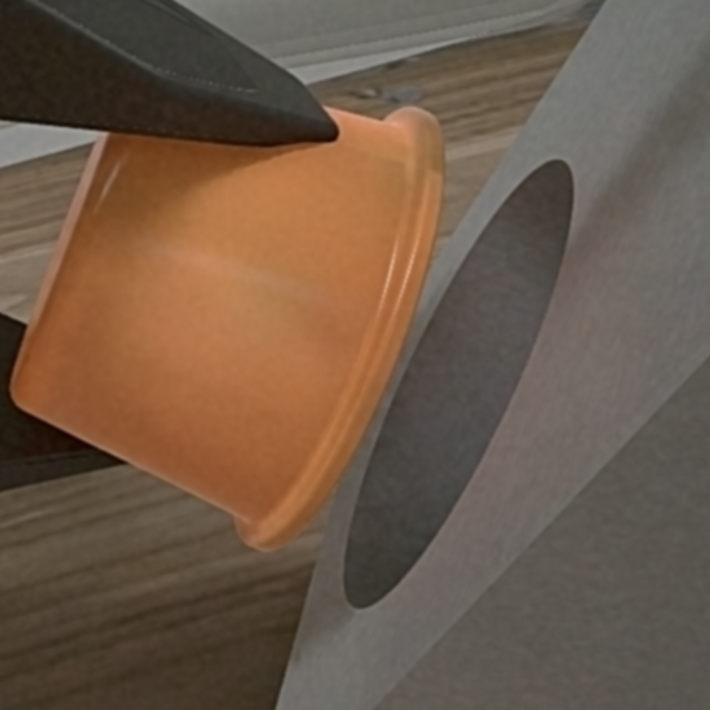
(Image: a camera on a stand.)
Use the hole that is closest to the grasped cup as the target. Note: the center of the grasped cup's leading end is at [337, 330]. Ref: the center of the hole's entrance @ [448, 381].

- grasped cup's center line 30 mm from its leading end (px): [129, 252]
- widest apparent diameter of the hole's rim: 493 px
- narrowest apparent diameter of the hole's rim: 109 px
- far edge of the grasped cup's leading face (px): [292, 311]
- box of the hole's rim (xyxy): [343, 160, 573, 608]
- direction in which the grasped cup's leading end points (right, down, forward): [0.93, 0.34, 0.10]
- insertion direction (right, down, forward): [0.91, 0.41, -0.02]
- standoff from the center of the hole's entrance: 16.4 mm
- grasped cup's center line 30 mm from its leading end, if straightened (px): [134, 238]
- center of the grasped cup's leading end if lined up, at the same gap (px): [337, 331]
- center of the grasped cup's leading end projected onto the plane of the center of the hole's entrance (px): [448, 380]
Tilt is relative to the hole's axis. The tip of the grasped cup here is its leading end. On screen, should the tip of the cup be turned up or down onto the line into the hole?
down
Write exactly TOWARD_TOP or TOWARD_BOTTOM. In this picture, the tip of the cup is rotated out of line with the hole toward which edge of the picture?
TOWARD_TOP
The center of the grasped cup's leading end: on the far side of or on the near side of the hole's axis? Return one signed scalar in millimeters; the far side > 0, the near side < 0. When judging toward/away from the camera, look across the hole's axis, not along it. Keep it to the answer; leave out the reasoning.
0.3
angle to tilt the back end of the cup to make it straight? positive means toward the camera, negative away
-7°
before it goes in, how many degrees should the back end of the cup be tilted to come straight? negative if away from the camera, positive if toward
-7°
